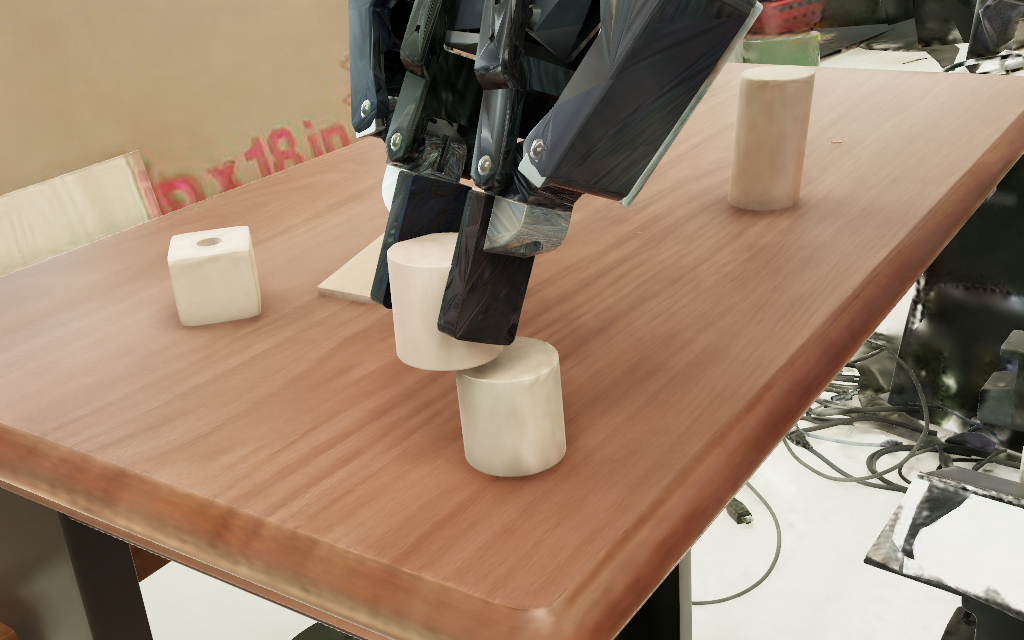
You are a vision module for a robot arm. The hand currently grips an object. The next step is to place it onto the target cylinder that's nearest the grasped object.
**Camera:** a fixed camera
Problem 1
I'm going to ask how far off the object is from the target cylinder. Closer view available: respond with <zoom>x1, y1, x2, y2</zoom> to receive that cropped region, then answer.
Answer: <zoom>270, 130, 680, 540</zoom>
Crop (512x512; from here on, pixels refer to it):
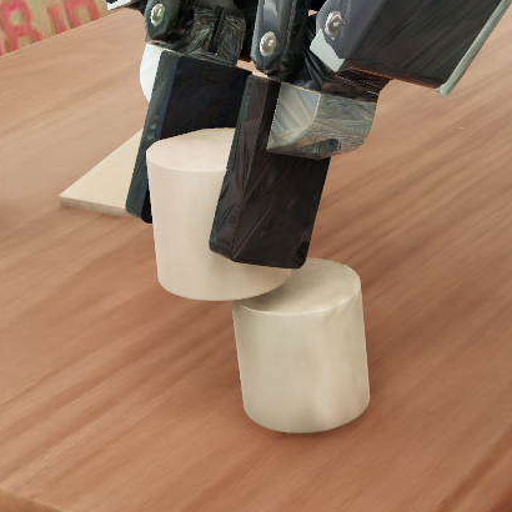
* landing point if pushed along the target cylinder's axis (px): x=226, y=288
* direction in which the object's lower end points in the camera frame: [0.04, 0.93, 0.36]
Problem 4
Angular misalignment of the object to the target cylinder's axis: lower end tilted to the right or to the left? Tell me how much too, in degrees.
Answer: left, 2°
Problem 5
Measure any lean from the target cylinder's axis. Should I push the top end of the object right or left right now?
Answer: Left
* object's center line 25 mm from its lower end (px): x=217, y=166
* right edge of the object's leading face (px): x=290, y=271
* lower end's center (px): x=224, y=275
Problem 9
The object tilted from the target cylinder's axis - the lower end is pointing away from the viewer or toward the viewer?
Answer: toward
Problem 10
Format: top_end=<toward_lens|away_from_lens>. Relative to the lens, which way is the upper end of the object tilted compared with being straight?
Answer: top_end=away_from_lens
